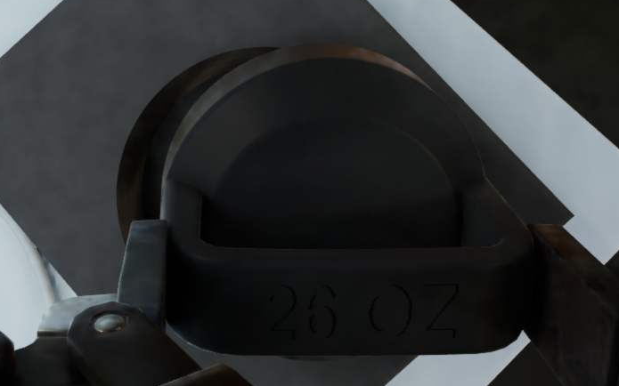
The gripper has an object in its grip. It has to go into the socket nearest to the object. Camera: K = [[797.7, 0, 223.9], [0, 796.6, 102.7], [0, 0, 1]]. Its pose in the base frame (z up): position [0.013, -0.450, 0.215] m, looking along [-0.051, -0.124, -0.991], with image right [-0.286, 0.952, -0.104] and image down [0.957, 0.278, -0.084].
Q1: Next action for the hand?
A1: Tilt the object's back end 7.8 deg left and 20.9 deg toward the top of the picture, pivoting on its leading end. Move the object 14 mm left. Then guide it straight in.
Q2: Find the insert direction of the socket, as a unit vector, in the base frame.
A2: [0.00, 0.00, -1.00]
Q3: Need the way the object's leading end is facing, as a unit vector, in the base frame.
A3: [-0.30, -0.23, -0.92]
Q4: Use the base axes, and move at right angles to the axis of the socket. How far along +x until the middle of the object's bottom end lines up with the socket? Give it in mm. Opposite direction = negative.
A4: 5
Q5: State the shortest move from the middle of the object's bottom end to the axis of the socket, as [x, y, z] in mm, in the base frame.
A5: [4.7, -13.1, 0.0]
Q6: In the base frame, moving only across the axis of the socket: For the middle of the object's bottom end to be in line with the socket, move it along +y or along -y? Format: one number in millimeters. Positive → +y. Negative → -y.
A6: -13
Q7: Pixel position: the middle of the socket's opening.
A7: [262, 194]
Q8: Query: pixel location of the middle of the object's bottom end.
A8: [315, 192]
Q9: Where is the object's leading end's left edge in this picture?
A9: [161, 200]
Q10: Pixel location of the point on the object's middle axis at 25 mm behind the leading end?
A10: [332, 237]
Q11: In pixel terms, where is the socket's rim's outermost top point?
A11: [261, 46]
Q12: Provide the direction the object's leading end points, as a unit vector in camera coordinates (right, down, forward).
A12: [-0.04, -0.28, 0.96]
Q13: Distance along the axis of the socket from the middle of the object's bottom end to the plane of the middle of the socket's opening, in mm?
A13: Hard to tell from nearly end-on: about 0 to 18 mm. A side view would help.
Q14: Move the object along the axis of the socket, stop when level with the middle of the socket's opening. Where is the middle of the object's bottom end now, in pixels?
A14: [314, 191]
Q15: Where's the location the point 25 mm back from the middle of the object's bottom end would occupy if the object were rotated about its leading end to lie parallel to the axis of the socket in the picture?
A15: [316, 196]
